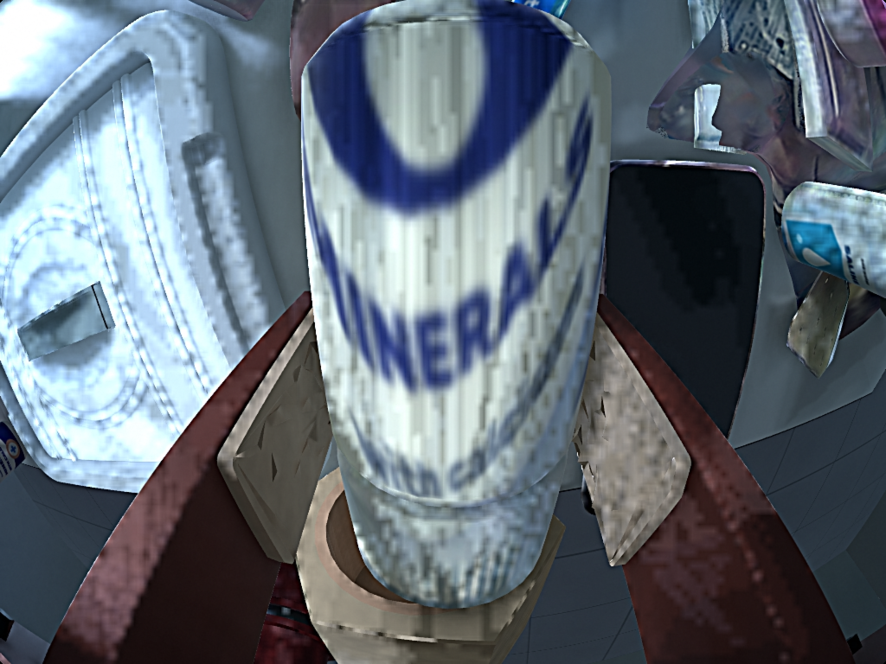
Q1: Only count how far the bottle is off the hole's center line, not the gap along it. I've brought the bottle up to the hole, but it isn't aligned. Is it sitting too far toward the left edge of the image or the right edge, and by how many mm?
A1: The right edge, 7.2 mm
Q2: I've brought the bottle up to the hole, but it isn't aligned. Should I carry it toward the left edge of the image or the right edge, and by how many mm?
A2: The left edge, 7.2 mm
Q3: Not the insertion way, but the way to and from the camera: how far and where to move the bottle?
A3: 3.6 mm farther from the camera
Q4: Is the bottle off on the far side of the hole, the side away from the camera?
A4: No
